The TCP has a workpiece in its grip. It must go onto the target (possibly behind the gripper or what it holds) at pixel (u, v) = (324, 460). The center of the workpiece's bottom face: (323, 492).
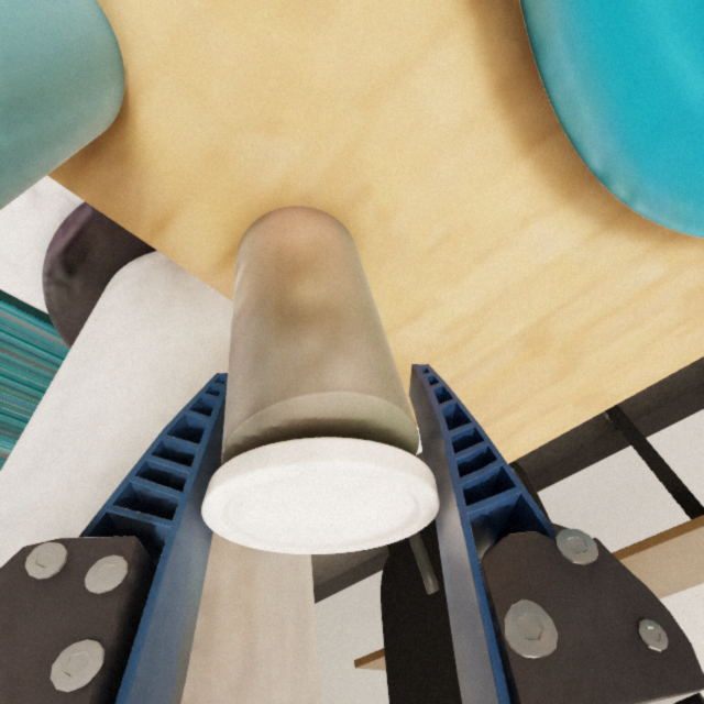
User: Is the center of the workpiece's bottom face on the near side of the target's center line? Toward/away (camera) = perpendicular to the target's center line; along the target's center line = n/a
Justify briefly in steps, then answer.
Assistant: Leading end at (323, 492), target at (324, 460)
Gap along the axis ≈ 5.6 mm
Pushed straight on, it lands at (320, 467)
Its miss has a component of 5.9 px to the far side
Scale that way ≈ 2.87 px/mm
Offset = 5.9 / 2.87 = 2.1 mm
So: No
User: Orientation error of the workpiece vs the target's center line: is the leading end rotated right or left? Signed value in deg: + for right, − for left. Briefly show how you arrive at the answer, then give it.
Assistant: Leading end at (323, 492)
10 mm back along its center line: (323, 548)
If it were straight, that would be at (329, 545)
The difference has a component of 7.0 px left
At about 5.86 px/mm, that's 7.0 / 5.86 = 1.2 mm
Its back end leans asin(1.2 / 10) = 7° that way, so its leading end points right
So: 7
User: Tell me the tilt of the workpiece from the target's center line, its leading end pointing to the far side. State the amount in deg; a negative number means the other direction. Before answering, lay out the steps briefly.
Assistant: If it were straight, the workpiece would be seen about 60° from end-on
It's seen about 67° from end-on
Its back end leans 67 - 60 = 7° to the far side, so its leading end points to the near side
So: -7
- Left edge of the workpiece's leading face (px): (210, 497)
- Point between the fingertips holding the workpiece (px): (323, 379)
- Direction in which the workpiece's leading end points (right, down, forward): [-0.04, -0.74, 0.67]
